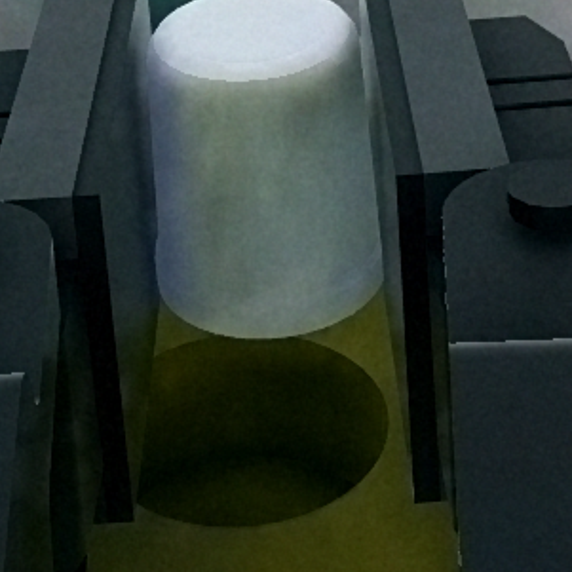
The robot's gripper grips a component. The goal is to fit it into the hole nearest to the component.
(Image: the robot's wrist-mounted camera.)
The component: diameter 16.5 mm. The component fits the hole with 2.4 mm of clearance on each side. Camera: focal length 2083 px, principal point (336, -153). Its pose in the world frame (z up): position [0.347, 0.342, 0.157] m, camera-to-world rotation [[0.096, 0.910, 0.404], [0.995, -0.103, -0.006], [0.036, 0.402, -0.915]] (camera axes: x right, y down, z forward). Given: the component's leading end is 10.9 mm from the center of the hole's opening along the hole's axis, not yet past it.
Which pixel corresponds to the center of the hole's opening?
(241, 423)
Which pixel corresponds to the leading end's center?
(272, 270)
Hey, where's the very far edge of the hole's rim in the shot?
(238, 333)
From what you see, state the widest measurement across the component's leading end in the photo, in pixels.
230 px
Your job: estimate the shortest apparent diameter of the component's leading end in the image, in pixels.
132 px
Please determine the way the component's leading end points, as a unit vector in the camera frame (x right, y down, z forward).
[0.06, 0.92, 0.39]
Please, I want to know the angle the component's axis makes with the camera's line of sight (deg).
56°
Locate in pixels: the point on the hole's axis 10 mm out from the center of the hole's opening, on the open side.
(235, 310)
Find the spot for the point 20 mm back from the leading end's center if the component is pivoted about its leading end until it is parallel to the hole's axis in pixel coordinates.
(260, 26)
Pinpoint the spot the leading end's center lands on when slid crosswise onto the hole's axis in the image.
(234, 300)
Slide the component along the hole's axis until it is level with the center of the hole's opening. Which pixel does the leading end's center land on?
(278, 392)
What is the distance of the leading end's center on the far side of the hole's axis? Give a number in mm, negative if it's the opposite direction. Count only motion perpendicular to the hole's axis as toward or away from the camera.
3.2
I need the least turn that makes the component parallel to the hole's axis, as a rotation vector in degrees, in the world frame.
[0, 1, -2]
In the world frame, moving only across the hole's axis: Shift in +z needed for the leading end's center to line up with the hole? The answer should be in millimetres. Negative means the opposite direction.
3.3
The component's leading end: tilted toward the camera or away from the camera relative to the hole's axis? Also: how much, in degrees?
toward, 1°
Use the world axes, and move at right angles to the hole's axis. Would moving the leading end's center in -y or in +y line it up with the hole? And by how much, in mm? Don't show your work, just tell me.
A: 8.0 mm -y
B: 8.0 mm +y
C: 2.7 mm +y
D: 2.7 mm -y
D
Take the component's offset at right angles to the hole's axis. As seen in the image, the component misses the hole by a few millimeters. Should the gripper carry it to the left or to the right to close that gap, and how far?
To the left, 2.8 mm
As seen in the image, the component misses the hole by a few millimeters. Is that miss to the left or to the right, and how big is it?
To the right, 2.8 mm
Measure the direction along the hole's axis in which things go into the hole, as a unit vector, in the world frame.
[1.00, -0.07, 0.00]
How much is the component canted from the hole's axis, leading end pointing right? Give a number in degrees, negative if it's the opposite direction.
2
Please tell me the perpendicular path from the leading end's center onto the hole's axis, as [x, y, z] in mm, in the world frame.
[-0.2, -2.7, 3.3]
